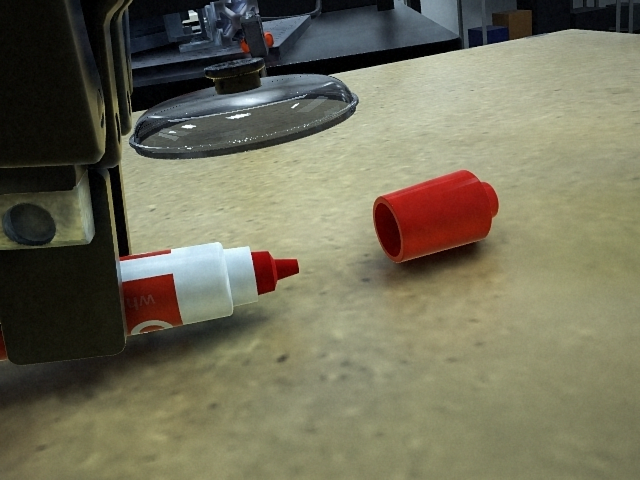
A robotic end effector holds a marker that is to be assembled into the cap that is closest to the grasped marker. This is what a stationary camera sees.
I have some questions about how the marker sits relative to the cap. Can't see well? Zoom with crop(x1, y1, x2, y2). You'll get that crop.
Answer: crop(130, 110, 460, 440)
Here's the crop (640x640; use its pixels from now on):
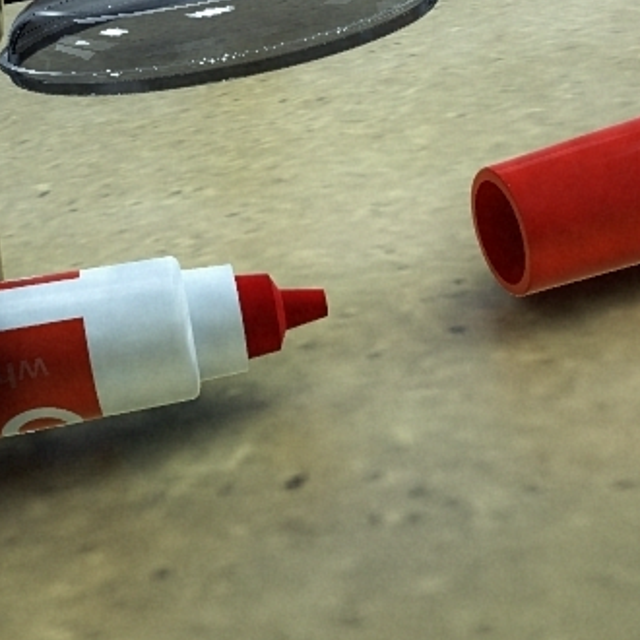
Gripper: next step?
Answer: Tilt the marker's back end 7° toward the bottom of the picture and 6° toward the viewer, pivoting on its leading end. Shift the marker 1.9 mm toward the top of the picture and 2.5 mm away from the viewer. Then push it straight in.
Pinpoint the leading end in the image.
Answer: (325, 302)
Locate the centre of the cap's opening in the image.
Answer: (499, 232)
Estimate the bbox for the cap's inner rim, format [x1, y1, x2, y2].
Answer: [475, 180, 525, 284]
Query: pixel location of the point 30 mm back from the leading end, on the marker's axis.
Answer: (60, 348)
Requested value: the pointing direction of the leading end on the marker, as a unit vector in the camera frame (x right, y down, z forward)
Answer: [0.97, -0.16, 0.17]
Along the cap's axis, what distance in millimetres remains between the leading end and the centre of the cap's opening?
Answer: 24.1 mm
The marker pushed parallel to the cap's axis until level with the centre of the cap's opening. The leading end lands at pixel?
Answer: (511, 245)
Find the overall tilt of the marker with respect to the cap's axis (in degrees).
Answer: 9°
